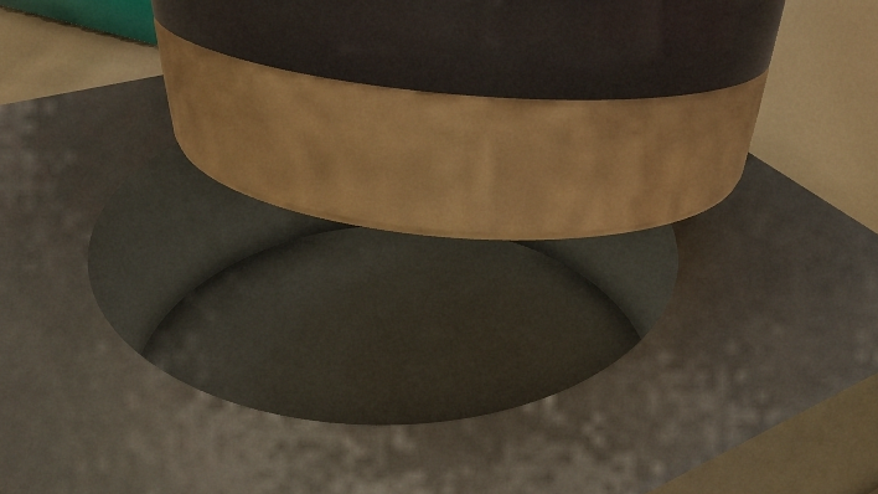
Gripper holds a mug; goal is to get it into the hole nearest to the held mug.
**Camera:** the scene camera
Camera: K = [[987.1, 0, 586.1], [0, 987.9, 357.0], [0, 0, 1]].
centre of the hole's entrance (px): (396, 225)
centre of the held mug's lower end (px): (467, 138)
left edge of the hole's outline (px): (90, 224)
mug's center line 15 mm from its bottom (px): (472, 23)
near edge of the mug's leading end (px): (484, 245)
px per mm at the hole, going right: 7.3
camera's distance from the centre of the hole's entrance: 14.0 cm
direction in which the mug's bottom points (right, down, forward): [-0.09, 0.88, 0.47]
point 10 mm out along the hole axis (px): (393, 160)
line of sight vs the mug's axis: 74 deg
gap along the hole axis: 12 mm
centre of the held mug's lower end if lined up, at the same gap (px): (392, 149)
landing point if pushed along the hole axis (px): (467, 212)
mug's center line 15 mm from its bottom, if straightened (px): (469, 30)
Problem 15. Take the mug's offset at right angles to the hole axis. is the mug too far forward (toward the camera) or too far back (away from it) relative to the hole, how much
too far back, 3 mm
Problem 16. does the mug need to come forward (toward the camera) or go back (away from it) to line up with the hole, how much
forward, 3 mm
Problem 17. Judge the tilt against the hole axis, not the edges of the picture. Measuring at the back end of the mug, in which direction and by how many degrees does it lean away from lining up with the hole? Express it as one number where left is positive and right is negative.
-2°
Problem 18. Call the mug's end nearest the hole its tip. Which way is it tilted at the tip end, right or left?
left
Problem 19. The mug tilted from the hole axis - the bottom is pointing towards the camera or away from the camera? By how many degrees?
towards, 12 deg
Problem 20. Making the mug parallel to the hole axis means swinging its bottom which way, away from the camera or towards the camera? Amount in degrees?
away, 12 deg
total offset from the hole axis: 10 mm
